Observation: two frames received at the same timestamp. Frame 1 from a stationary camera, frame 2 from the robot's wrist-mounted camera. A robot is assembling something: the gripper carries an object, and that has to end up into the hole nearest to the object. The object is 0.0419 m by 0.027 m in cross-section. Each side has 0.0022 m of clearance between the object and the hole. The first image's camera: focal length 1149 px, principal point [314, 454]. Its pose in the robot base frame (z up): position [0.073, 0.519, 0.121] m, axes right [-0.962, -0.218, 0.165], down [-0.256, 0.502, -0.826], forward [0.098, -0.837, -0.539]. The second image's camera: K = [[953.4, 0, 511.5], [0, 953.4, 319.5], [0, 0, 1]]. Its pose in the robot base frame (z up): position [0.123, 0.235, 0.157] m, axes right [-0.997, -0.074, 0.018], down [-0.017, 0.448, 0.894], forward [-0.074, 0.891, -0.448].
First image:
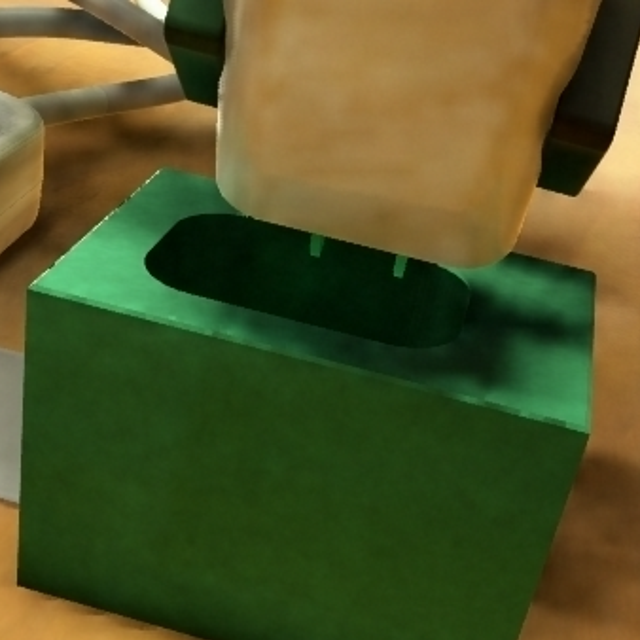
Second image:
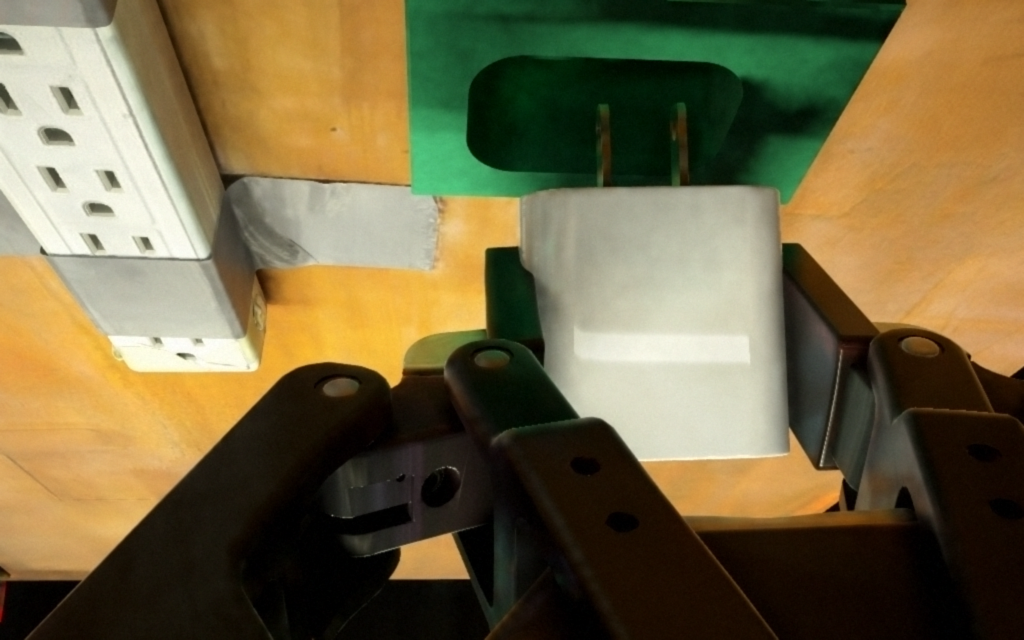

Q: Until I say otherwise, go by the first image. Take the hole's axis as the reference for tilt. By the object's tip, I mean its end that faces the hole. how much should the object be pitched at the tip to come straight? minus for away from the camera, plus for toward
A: +24°

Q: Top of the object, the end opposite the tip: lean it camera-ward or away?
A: Away

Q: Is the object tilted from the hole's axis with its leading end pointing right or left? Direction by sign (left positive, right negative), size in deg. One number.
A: -1

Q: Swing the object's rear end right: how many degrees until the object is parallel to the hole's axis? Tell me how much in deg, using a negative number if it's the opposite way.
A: 1

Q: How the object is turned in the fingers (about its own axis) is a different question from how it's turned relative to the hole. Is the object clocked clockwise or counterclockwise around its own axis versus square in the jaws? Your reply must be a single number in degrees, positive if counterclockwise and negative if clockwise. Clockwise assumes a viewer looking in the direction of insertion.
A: 1

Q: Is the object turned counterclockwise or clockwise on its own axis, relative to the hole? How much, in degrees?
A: 2° counterclockwise

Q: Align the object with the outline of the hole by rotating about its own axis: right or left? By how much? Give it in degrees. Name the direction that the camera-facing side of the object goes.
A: 2° left

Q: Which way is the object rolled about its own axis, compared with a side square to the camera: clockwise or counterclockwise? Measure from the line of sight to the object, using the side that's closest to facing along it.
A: clockwise

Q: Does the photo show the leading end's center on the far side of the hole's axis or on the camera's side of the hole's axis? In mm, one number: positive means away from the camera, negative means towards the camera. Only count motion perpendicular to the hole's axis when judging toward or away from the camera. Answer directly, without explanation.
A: 6
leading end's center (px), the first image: [358, 257]
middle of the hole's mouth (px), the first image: [311, 275]
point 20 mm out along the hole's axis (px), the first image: [335, 142]
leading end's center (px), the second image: [639, 105]
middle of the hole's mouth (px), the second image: [600, 121]
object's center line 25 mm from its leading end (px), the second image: [644, 254]
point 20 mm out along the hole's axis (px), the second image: [607, 218]
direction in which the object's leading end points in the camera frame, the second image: [-0.03, -1.00, 0.05]
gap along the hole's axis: 2 mm
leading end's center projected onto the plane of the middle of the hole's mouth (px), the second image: [638, 97]
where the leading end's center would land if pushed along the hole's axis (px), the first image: [356, 267]
